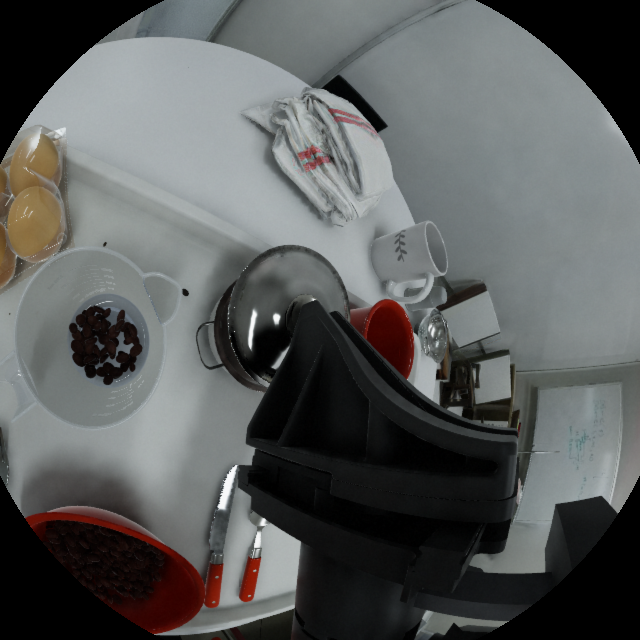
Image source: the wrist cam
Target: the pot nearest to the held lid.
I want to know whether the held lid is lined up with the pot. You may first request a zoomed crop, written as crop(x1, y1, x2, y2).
crop(100, 180, 370, 450)
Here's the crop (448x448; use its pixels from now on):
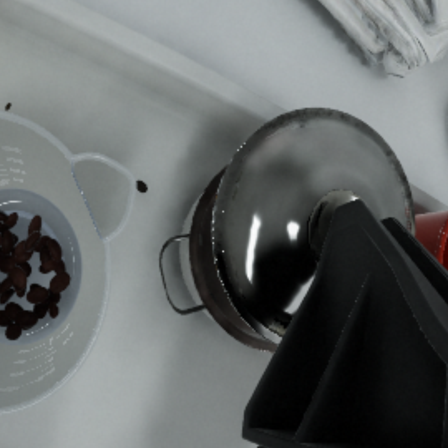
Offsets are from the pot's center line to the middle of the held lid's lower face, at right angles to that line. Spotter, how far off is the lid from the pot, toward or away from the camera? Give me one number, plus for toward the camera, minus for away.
+8.3 mm
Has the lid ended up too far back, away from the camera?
No
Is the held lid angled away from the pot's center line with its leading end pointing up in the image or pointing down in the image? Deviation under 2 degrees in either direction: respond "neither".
up
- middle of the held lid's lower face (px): (329, 230)
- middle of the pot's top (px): (289, 249)
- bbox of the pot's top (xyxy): [188, 147, 367, 353]
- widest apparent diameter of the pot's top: 206 px
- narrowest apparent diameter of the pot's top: 177 px
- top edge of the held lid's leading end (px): (323, 108)
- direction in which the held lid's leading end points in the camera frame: [-0.65, -0.03, 0.76]
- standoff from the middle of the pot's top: 45.5 mm
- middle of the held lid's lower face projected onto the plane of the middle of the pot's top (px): (272, 239)
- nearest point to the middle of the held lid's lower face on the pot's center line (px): (349, 243)
